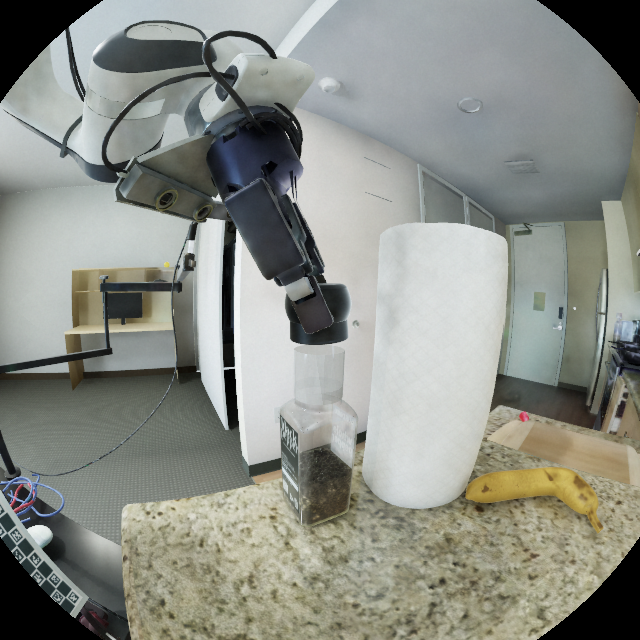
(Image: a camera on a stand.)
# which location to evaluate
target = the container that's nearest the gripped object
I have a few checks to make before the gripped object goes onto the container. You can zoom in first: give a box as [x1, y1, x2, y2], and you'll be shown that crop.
[260, 290, 360, 390]
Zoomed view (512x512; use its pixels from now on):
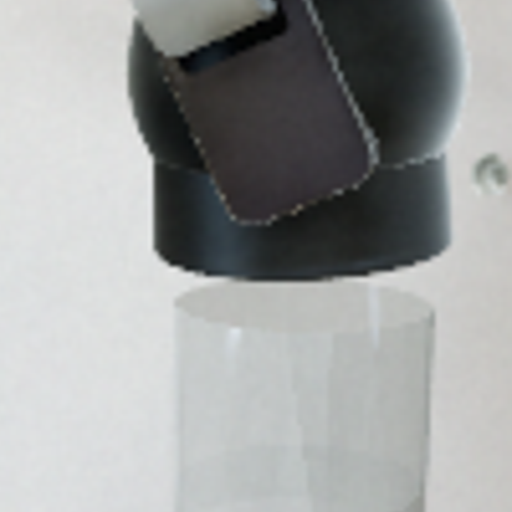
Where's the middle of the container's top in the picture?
(304, 302)
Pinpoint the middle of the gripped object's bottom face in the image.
(303, 243)
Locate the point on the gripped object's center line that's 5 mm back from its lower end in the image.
(302, 212)
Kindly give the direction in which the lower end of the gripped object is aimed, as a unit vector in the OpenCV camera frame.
[0.04, 0.98, 0.17]
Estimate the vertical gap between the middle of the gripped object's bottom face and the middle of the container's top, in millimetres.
9.8
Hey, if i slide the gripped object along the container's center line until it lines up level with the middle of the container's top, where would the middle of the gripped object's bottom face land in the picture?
(302, 303)
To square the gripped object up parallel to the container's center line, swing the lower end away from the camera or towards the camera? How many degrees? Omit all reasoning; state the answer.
4° towards
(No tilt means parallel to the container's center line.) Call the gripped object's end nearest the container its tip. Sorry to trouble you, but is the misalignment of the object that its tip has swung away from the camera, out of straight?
Yes
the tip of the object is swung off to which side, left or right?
right
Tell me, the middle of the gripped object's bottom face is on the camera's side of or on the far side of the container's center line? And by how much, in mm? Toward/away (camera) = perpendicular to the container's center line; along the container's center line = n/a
Unclear from this view: probably between 14.0 mm to the camera's side and 3.0 mm to the far side. I'd look again from closer, or from another side.
